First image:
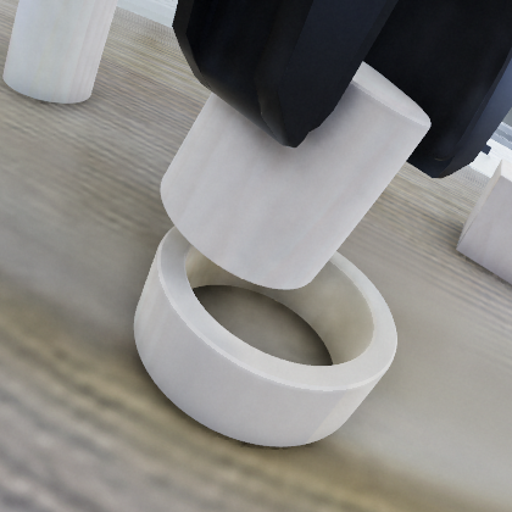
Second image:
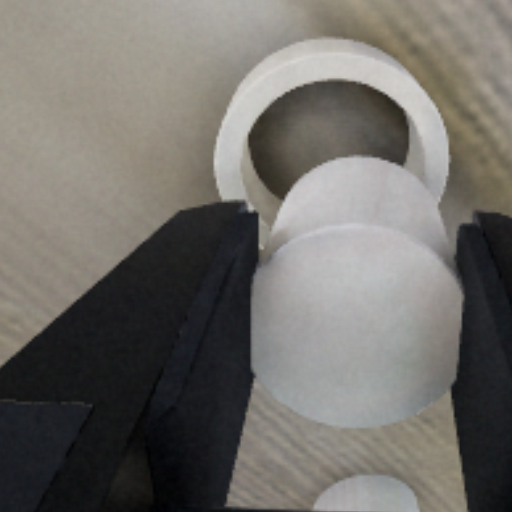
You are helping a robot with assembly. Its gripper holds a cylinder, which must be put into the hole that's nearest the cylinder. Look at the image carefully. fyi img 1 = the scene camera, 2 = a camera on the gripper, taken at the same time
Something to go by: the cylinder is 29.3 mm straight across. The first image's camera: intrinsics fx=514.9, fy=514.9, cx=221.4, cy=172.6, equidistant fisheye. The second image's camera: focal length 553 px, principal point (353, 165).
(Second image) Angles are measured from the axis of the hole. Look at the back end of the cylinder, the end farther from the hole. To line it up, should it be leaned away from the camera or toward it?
Away
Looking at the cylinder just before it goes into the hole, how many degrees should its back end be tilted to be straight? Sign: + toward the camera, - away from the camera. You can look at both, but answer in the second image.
-7°
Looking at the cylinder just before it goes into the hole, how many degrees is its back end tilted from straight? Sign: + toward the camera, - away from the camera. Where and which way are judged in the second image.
+7°
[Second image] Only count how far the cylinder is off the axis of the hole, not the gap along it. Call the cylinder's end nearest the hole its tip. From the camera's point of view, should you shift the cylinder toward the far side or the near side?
The near side
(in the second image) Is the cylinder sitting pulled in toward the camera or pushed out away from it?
Pushed out away from the camera, 11.2 mm.
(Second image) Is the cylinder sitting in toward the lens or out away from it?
out
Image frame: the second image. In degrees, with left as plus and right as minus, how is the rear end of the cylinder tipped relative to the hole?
+6°
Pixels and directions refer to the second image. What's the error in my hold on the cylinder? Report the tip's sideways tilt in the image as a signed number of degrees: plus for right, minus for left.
6°
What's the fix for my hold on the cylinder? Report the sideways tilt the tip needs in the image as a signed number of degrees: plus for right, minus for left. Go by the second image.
-6°
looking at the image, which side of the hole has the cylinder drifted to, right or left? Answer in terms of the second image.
right
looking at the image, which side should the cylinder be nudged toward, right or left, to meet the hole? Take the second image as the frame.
left
